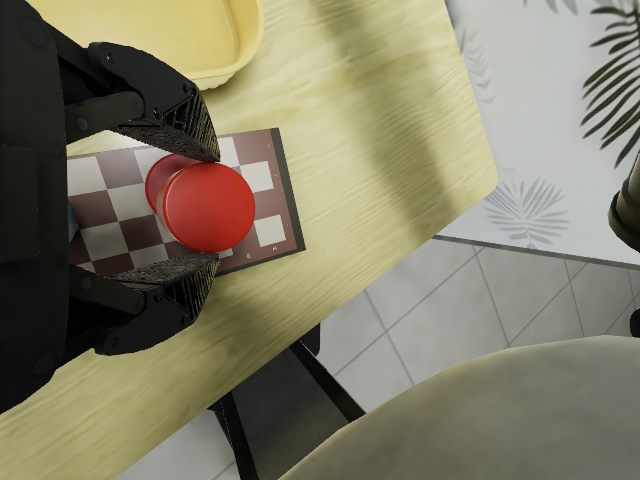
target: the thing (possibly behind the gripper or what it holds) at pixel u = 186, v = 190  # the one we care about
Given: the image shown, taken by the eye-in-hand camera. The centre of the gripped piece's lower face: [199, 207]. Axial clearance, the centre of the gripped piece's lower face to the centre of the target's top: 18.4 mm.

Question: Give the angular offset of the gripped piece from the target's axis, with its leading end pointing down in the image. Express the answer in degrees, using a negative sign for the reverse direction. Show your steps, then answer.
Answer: Leading end at [199, 207]
30 mm back along its center line: [210, 207]
If it were straight, that would be at [203, 208]
The difference has a component of 0.4 px up in the image
At about 1.64 px/mm, that's 0.4 / 1.64 = 0.2 mm
Its rear end leans asin(0.2 / 30) = 0° that way
Final answer: 0

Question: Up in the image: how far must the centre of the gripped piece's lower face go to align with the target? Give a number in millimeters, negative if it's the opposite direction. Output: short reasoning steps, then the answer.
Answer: Leading end at [199, 207], target at [186, 190]
Gap along the axis ≈ 18.4 mm
Pushed straight on, it lands at [197, 206]
Its miss has a component of 16.5 px down in the image
Scale that way ≈ 1.37 px/mm
Offset = 16.5 / 1.37 = 12.0 mm
Final answer: 12.0

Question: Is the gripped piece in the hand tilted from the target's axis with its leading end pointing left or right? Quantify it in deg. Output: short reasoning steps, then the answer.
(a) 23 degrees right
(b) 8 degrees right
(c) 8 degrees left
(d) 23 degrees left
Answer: Leading end at [199, 207]
30 mm back along its center line: [210, 207]
If it were straight, that would be at [203, 208]
The difference has a component of 6.9 px right
At about 1.73 px/mm, that's 6.9 / 1.73 = 4.0 mm
Its rear end leans asin(4.0 / 30) = 8° that way, so its leading end points left
Final answer: c

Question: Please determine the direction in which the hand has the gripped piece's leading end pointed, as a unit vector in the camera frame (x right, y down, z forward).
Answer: [-0.54, -0.10, 0.84]

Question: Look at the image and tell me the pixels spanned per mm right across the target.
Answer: 1.5
